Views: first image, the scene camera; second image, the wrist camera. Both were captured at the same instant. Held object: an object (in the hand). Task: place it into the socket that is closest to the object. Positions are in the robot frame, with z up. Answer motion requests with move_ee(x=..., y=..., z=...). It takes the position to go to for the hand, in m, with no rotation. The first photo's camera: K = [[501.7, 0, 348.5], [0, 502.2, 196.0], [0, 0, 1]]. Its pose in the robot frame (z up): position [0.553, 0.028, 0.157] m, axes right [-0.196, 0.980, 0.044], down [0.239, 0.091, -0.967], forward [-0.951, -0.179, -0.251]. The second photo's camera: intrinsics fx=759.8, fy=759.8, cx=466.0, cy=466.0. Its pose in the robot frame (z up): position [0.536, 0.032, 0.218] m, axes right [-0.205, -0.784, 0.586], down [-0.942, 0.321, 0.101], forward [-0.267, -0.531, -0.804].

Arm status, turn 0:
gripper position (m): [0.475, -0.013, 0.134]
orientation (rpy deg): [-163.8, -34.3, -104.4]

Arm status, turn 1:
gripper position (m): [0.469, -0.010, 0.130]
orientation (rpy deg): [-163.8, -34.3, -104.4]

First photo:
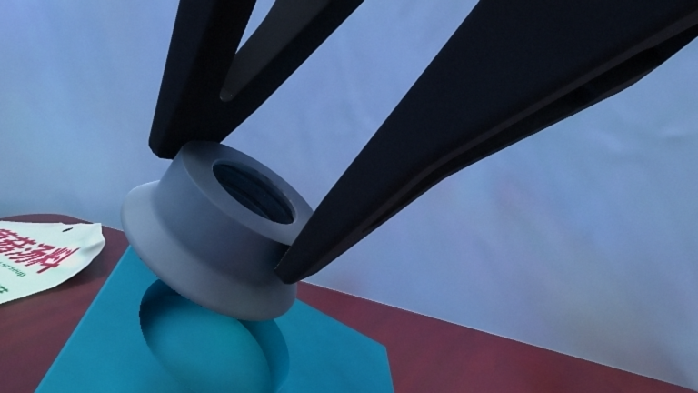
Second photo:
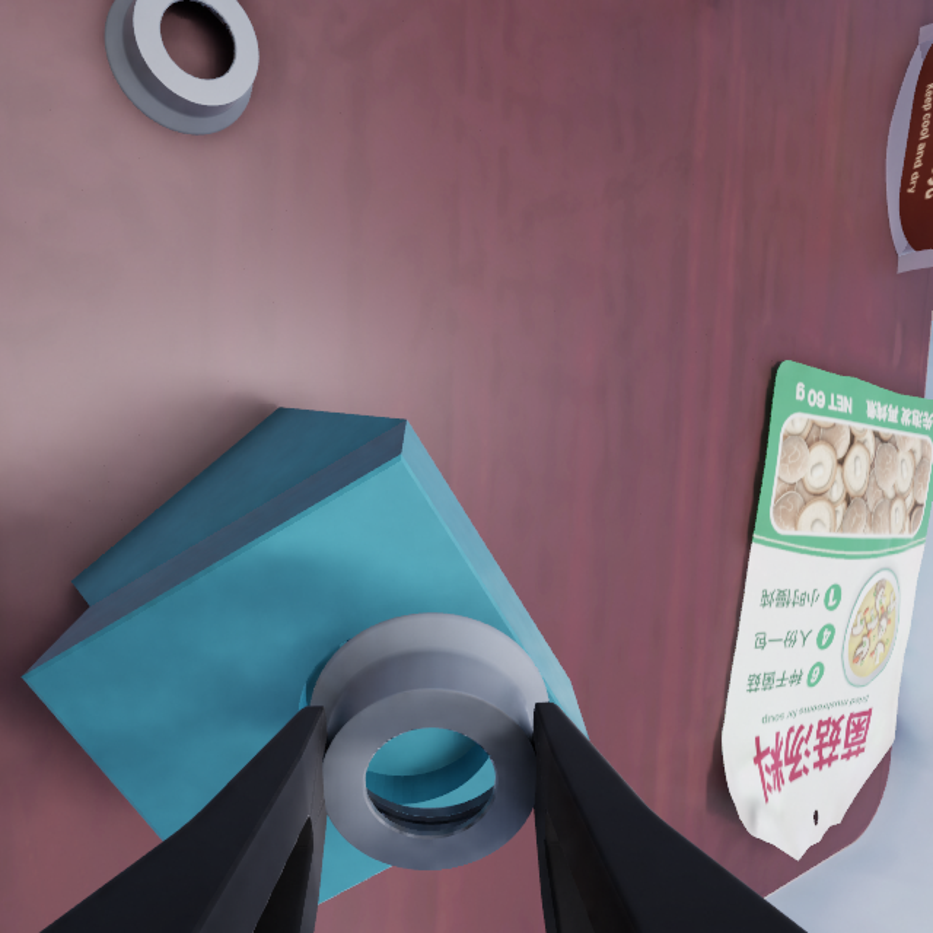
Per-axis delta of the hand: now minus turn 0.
[-0.006, 0.003, -0.004]

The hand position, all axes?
[0.469, -0.010, 0.130]

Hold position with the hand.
move_ee(x=0.469, y=-0.010, z=0.130)

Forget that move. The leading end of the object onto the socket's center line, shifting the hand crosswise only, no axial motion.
move_ee(x=0.452, y=-0.002, z=0.124)
